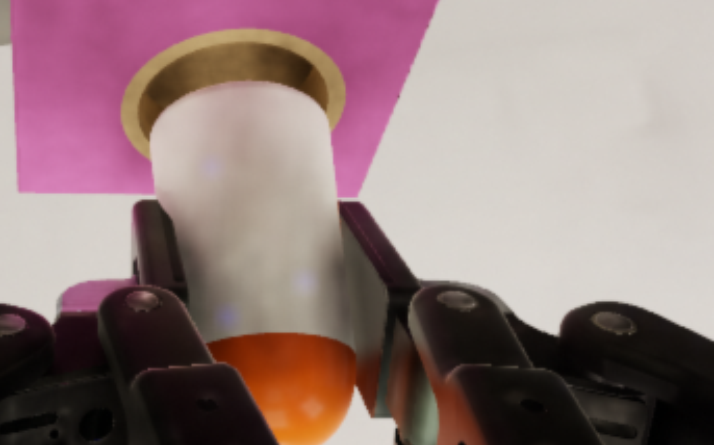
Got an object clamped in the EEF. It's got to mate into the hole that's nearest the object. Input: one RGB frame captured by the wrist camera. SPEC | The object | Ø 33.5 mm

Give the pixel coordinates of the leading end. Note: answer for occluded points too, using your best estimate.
(237, 125)
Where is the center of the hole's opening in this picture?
(232, 110)
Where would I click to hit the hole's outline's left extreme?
(138, 123)
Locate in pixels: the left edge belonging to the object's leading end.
(152, 135)
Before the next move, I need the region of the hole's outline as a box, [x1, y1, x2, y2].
[138, 42, 328, 168]
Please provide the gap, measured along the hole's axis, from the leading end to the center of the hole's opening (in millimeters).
4
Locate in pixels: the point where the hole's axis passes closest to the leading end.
(234, 125)
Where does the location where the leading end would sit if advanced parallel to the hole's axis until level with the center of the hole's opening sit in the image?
(234, 110)
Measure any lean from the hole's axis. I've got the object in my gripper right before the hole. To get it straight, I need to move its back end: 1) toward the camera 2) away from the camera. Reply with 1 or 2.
1
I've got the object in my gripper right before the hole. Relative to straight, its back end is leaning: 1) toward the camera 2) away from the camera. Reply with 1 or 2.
2
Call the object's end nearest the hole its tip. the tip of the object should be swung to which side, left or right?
left
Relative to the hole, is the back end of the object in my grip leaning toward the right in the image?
No
